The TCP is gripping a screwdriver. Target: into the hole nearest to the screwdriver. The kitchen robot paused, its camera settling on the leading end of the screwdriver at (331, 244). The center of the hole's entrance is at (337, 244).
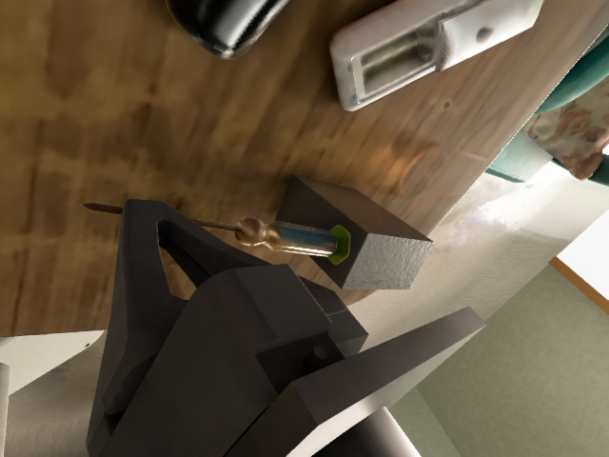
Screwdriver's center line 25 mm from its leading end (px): (295, 238)
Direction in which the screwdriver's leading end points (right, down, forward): [0.75, 0.14, 0.64]
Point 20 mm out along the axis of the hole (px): (307, 241)
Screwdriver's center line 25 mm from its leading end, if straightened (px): (294, 240)
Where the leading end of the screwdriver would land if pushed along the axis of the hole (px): (334, 244)

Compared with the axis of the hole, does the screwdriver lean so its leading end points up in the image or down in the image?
Down

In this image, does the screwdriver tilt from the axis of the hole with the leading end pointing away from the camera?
Yes

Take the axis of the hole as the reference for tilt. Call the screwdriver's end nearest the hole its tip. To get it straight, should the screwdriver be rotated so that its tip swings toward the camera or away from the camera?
Toward the camera

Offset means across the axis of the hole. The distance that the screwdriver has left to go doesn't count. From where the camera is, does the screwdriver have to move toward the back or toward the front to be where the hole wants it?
front

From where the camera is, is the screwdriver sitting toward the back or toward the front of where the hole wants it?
back
